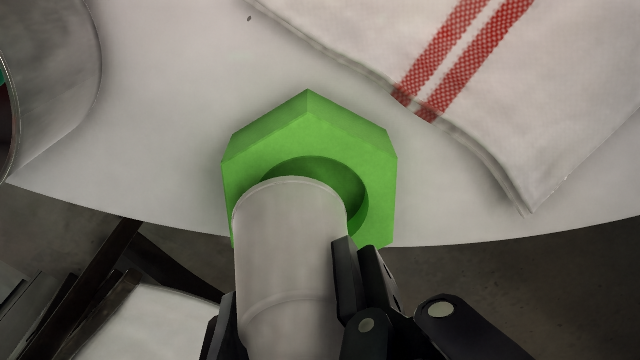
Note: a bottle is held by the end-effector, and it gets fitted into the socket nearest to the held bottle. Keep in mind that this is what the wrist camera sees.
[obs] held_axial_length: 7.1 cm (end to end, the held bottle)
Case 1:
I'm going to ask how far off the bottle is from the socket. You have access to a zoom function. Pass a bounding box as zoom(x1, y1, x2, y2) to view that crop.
zoom(110, 80, 390, 360)
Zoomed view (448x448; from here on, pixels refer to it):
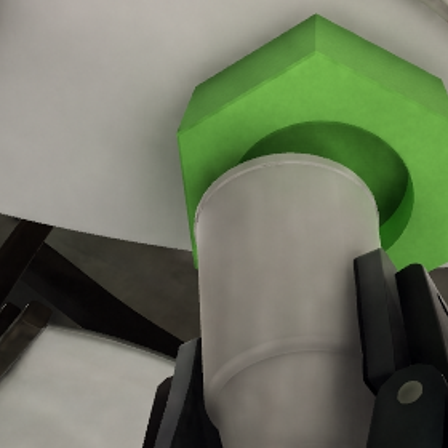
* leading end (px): (287, 224)
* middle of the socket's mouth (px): (321, 201)
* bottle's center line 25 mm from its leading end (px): (292, 294)
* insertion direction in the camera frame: [-0.02, -0.46, 0.89]
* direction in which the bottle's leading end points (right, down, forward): [-0.10, -0.56, 0.82]
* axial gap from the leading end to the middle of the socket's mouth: 6.5 mm
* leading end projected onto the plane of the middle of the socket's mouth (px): (288, 210)
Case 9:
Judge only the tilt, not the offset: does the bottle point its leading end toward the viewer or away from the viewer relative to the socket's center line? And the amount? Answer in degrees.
toward, 7°
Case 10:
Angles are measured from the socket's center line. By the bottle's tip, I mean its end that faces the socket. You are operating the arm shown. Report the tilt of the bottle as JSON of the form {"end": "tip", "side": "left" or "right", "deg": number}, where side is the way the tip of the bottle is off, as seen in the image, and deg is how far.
{"end": "tip", "side": "left", "deg": 5}
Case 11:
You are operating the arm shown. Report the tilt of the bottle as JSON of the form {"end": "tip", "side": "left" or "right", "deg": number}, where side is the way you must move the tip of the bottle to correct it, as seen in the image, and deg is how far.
{"end": "tip", "side": "right", "deg": 5}
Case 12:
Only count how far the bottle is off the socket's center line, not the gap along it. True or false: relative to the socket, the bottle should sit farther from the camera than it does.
False
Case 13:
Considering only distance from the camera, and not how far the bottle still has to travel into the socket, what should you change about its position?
Move it closer to the camera
